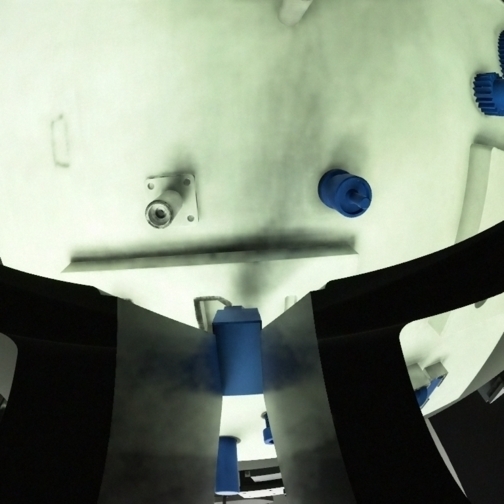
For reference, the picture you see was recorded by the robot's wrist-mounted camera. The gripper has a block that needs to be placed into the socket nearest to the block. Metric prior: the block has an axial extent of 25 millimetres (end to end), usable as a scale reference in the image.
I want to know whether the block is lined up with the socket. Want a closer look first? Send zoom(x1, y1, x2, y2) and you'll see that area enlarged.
zoom(130, 220, 350, 440)
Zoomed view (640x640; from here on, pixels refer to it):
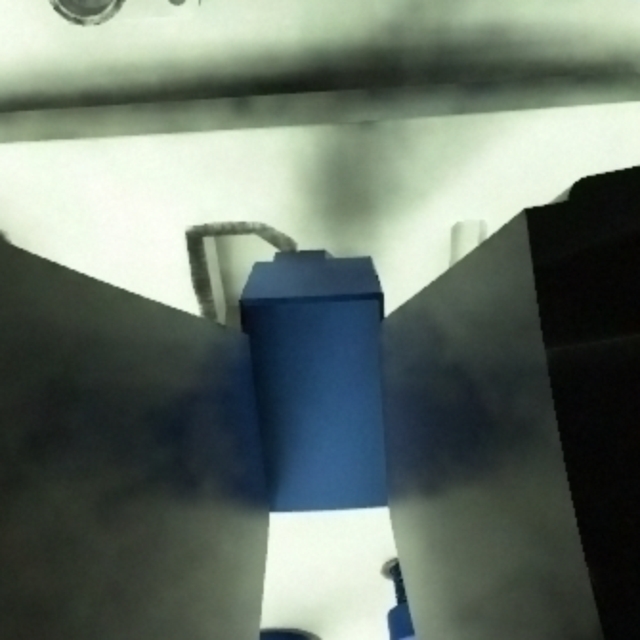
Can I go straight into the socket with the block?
No. Tilt the block's rear end 3° to the right and 25° further from the camera, pivoting on its leading end. Move the block 9 mm to the left and 4 mm further from the camera. Then guide it straight in.
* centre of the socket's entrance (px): (250, 293)
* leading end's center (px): (319, 325)
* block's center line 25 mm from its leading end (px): (319, 413)
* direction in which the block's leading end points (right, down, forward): [-0.05, 0.01, 1.00]
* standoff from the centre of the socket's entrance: 11 mm
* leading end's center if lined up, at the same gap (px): (247, 349)
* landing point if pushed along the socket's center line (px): (315, 269)
